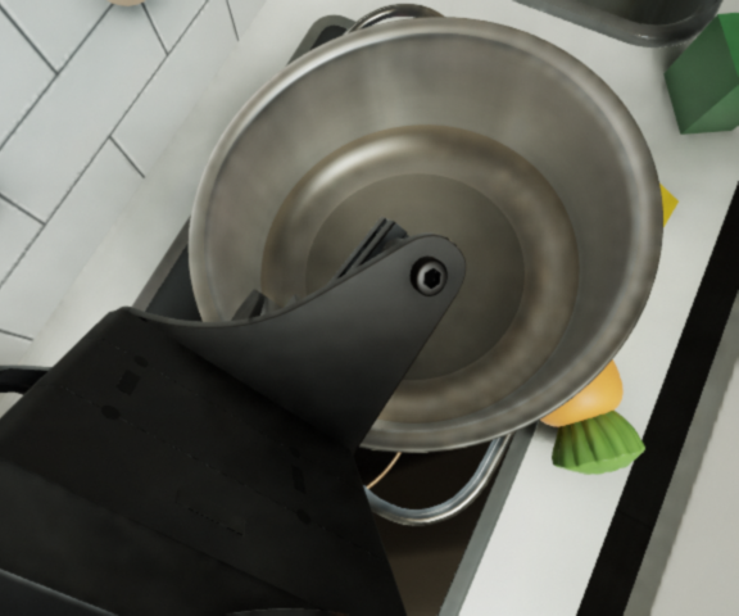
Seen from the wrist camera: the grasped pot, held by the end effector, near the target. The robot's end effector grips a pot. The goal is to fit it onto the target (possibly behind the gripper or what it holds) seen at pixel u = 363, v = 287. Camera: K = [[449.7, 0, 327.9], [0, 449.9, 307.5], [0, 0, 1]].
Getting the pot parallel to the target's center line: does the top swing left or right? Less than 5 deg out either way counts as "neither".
right

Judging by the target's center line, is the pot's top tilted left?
yes

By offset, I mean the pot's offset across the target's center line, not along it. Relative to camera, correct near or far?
Far

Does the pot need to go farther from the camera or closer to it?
Farther from the camera, by 4.3 mm.

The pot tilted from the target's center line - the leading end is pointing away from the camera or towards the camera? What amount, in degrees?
3 deg away

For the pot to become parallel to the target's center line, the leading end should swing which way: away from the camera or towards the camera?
towards

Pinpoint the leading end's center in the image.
(409, 271)

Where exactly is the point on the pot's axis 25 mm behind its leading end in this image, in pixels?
(404, 248)

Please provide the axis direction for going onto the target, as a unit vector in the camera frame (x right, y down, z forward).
[0.05, 0.24, 0.97]

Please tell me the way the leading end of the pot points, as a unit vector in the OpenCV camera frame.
[0.23, 0.23, 0.95]

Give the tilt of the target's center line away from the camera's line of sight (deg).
17

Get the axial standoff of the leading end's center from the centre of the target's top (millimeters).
48.1

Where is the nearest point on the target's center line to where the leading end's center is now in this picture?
(367, 251)

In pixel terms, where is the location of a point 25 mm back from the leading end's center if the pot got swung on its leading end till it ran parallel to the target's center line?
(418, 247)

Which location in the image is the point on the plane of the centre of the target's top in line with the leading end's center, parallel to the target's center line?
(396, 303)
